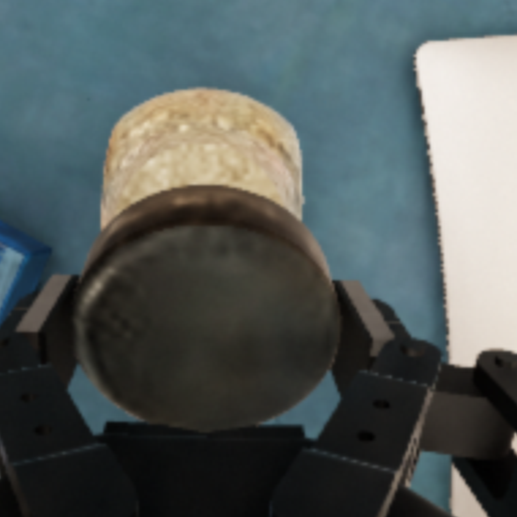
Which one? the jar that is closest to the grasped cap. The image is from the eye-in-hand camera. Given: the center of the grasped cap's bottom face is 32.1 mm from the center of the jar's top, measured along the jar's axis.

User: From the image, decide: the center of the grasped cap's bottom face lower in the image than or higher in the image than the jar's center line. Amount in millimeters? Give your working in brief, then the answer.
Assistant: Leading end at (205, 297), jar at (200, 231)
Gap along the axis ≈ 32.1 mm
Pushed straight on, it lands at (206, 275)
Its miss has a component of 44.0 px down in the image
Scale that way ≈ 3.16 px/mm
Offset = 44.0 / 3.16 = 13.9 mm
Answer: lower, 13.9 mm
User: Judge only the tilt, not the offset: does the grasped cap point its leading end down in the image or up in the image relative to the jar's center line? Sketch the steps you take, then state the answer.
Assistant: Leading end at (205, 297)
10 mm back along its center line: (205, 320)
If it were straight, that would be at (205, 306)
The difference has a component of 15.1 px down in the image
At about 3.91 px/mm, that's 15.1 / 3.91 = 3.9 mm
Its back end leans asin(3.9 / 10) = 23° that way, so its leading end points up in the image
Answer: up
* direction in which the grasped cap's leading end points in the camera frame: [0.04, -0.50, 0.86]
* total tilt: 23°
